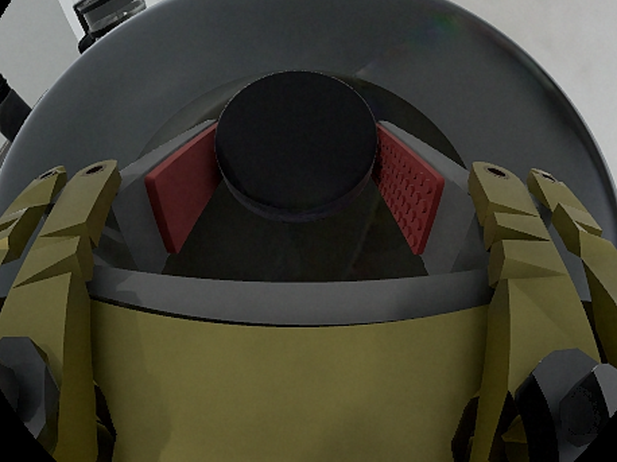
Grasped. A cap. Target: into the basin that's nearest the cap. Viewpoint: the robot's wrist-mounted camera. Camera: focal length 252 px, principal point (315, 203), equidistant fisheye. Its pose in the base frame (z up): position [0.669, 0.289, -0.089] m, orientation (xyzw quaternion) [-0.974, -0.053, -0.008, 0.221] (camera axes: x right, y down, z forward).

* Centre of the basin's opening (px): (293, 160)
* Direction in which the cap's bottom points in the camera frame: [-0.04, 0.29, 0.96]
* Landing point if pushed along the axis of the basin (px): (297, 167)
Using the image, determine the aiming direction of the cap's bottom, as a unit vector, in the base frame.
[-0.01, 0.15, -0.99]
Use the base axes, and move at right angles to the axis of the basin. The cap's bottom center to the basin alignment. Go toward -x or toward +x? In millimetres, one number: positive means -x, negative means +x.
2.4
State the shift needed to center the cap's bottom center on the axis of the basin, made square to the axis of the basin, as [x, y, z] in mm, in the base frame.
[-2.4, 3.5, 0.0]
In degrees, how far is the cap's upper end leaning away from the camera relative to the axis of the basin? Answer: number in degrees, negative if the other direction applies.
-8.7
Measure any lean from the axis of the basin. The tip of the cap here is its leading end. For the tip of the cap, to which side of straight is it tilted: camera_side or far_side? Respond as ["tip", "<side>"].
["tip", "far_side"]
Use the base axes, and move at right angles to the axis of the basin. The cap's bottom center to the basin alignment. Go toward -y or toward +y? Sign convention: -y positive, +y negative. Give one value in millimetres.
-3.5
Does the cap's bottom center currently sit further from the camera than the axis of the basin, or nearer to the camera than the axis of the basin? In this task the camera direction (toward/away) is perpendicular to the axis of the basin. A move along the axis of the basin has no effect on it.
Nearer
